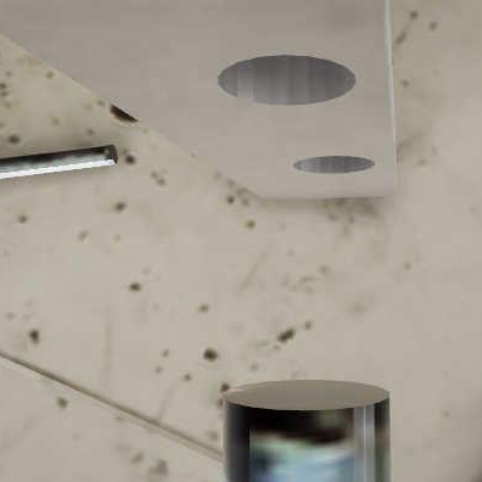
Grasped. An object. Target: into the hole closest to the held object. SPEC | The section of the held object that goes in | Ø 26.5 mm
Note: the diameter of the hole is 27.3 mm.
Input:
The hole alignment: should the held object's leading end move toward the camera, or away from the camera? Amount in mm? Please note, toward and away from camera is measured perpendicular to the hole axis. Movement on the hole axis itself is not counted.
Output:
away, 18 mm
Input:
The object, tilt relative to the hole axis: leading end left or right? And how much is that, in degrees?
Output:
0 deg
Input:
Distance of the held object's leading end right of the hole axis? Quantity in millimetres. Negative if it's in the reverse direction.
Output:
3
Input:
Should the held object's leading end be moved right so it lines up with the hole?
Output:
no
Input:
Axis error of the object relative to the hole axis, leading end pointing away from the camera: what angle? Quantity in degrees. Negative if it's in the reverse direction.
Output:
0
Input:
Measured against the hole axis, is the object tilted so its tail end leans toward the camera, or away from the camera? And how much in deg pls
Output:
0 deg
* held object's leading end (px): [306, 392]
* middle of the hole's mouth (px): [287, 83]
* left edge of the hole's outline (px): [218, 83]
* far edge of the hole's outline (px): [288, 105]
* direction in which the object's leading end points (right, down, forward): [-0.01, -1.00, 0.08]
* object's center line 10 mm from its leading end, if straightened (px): [306, 456]
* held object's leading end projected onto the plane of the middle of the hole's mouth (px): [302, 44]
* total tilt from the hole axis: 0 deg
